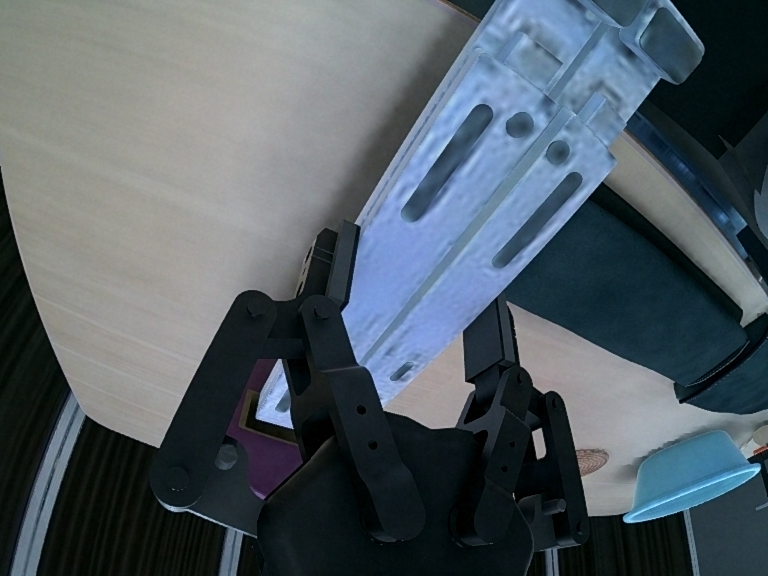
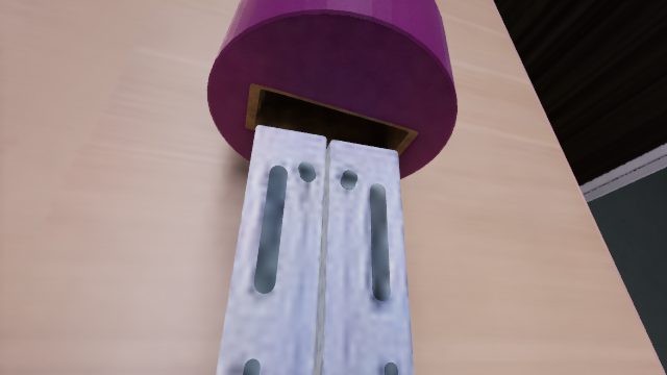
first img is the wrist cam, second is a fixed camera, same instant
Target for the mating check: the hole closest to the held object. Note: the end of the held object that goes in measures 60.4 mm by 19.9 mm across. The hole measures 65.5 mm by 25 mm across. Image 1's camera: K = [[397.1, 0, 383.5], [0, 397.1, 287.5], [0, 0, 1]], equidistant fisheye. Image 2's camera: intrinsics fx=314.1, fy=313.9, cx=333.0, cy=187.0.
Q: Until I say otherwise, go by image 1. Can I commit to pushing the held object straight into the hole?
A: No. Tilt the held object's back end 4° to the right and 4° toward the bottom of the picture, pivoting on its leading end. Shift the held object 1.8 mm toward the bottom of the picture. Then guide it straight in.
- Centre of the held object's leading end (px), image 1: (302, 418)
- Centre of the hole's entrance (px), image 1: (295, 425)
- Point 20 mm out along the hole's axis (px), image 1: (307, 415)
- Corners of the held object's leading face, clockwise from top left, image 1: (260, 392), (346, 416), (344, 442), (254, 418)
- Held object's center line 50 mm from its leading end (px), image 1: (331, 381)
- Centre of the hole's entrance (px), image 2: (330, 129)
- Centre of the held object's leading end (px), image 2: (325, 149)
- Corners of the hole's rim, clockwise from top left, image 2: (260, 88), (410, 131), (384, 162), (254, 128)
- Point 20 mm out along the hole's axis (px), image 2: (326, 166)
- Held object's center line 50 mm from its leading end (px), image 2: (320, 264)
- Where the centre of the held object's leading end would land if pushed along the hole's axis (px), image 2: (327, 132)
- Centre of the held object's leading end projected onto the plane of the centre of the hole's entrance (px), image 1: (296, 423)
